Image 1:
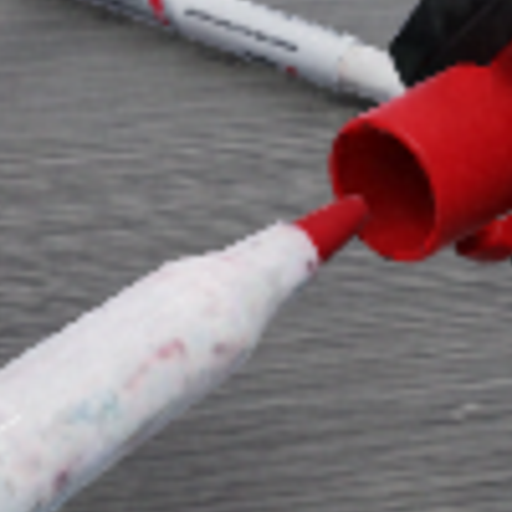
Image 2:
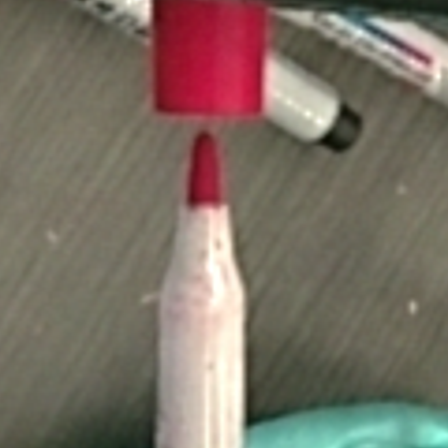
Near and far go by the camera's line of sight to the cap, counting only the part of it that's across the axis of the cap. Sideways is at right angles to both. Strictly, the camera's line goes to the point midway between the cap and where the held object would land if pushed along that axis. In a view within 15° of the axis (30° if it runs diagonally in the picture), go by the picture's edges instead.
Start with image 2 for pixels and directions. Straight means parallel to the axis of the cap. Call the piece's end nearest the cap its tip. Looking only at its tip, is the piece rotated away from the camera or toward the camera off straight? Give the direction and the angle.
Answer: Toward the camera, 5°
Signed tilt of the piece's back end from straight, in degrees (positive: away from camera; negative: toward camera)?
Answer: +5°
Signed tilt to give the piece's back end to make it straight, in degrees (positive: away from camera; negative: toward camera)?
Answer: -5°
